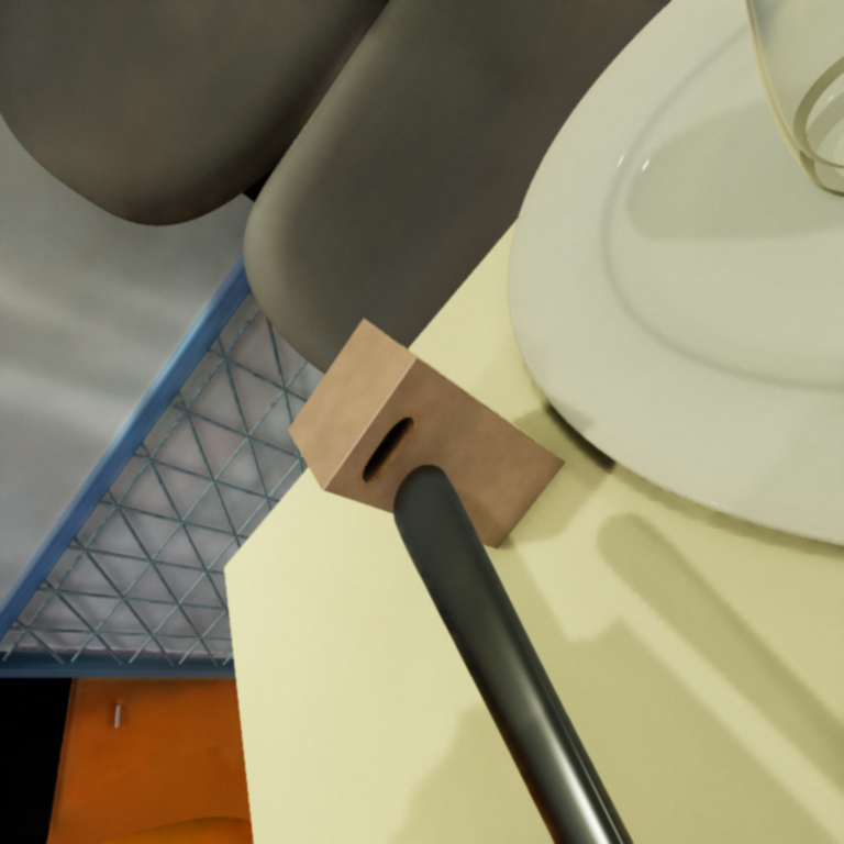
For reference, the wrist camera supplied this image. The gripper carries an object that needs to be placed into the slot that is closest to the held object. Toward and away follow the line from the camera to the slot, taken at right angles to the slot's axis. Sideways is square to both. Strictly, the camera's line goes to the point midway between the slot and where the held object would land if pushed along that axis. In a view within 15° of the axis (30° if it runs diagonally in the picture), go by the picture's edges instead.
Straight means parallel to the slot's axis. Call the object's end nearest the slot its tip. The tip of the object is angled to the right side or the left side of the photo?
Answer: It is angled to the right side.

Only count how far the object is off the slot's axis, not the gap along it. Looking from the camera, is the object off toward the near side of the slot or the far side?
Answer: Far side

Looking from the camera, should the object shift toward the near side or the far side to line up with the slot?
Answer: Near side

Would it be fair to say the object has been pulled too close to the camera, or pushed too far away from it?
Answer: pushed
